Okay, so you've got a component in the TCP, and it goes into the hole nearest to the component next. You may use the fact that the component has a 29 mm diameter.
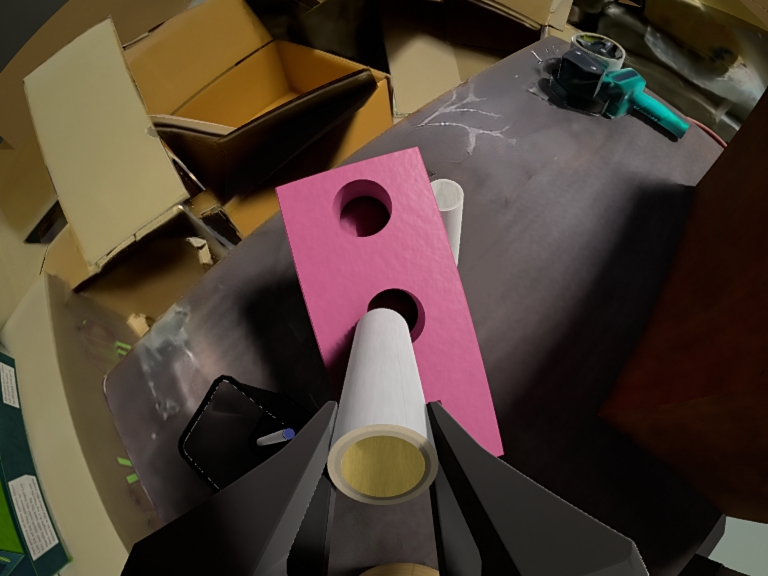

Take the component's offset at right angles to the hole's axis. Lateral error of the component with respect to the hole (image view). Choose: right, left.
Left
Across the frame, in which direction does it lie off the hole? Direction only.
left
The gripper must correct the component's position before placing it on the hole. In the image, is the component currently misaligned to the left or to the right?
To the left
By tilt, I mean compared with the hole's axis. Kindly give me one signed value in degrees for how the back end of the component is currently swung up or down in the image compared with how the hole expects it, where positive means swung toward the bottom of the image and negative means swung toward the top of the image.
+11.5°
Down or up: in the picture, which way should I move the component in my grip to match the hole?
up
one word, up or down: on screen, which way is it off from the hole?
down
